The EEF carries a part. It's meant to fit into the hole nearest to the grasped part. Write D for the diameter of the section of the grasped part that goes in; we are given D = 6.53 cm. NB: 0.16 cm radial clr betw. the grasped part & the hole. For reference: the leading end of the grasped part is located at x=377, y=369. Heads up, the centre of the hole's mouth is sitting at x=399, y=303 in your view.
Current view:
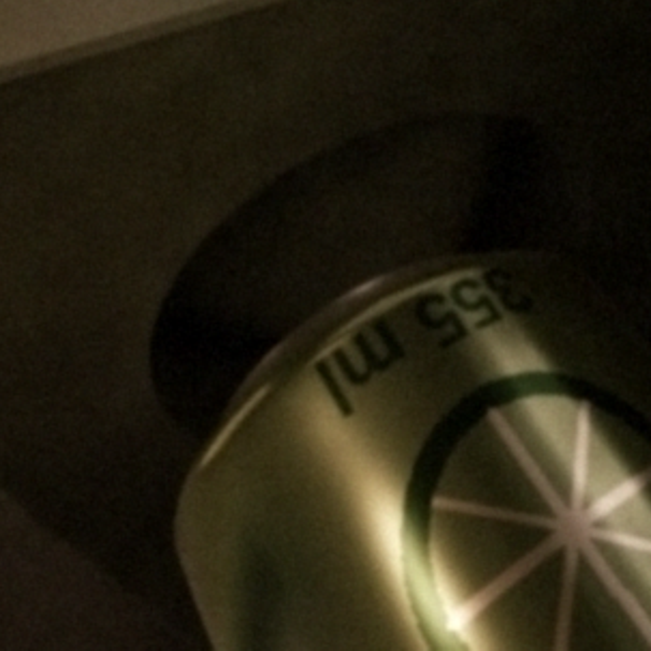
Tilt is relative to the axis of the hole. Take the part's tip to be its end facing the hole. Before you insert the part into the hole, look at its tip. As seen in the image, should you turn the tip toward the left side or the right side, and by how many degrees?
The right side, 4 degrees
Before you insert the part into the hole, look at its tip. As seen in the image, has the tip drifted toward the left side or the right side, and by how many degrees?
The left side, 4 degrees
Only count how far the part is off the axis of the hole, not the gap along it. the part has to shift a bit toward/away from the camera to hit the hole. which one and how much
toward, 5.6 mm
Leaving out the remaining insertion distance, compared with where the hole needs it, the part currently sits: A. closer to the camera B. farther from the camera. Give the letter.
B
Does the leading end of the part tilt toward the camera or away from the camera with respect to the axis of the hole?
Toward
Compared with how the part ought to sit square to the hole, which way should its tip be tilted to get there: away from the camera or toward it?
Away from the camera
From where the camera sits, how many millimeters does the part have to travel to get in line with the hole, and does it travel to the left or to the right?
7.2 mm, to the right
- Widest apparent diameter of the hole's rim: 485 px
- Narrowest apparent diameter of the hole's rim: 277 px
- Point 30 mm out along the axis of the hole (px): x=498, y=478
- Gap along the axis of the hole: 0.45 cm
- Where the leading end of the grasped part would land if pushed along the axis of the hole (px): x=365, y=346
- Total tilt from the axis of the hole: 8 degrees
